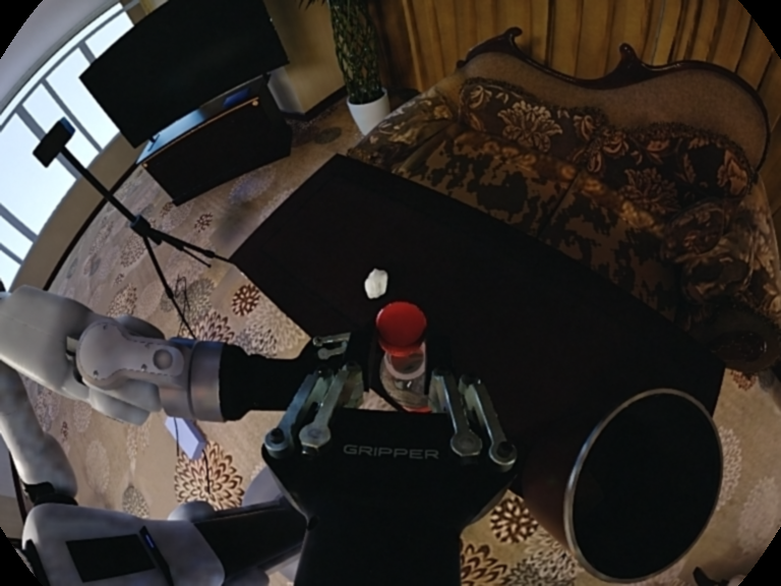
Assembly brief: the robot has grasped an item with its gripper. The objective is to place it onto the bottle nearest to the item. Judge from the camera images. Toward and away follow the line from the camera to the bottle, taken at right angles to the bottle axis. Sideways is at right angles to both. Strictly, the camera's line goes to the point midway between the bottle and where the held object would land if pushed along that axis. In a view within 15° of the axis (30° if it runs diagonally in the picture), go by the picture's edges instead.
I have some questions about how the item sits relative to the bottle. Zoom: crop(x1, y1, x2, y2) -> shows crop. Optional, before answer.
crop(350, 290, 460, 400)
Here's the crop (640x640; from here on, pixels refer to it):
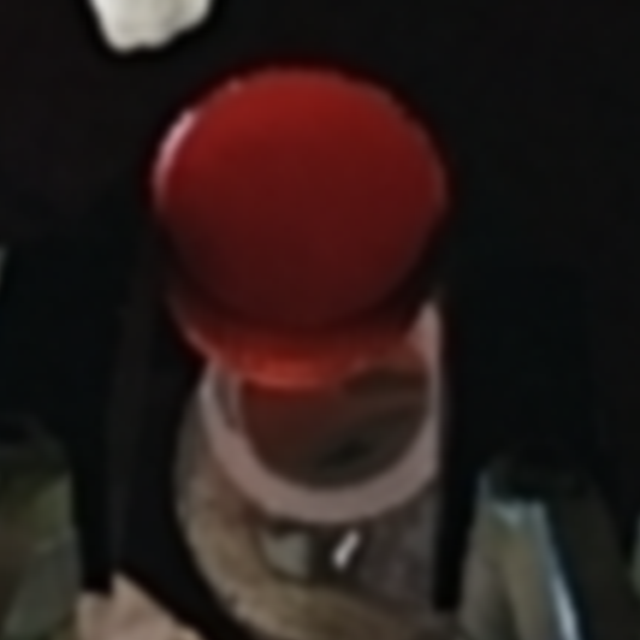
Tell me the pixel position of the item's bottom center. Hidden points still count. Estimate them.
[297, 252]
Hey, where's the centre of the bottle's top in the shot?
[330, 391]
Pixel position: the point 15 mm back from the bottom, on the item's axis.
[299, 203]
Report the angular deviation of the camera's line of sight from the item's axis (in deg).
19 degrees
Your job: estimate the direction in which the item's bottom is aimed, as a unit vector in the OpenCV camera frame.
[0.02, 0.45, 0.89]
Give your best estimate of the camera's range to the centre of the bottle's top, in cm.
22.7 cm
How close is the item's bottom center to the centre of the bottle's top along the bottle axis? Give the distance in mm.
31 mm
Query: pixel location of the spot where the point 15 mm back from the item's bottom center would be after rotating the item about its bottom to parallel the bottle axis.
[272, 203]
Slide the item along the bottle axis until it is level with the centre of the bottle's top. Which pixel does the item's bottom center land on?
[338, 335]
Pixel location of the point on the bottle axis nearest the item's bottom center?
[287, 316]
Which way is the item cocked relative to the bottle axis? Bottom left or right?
Left
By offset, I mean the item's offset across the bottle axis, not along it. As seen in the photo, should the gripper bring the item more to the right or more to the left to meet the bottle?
It should bring it more to the left.
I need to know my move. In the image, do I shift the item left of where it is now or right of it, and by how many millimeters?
Left of it, 4 mm
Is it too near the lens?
No
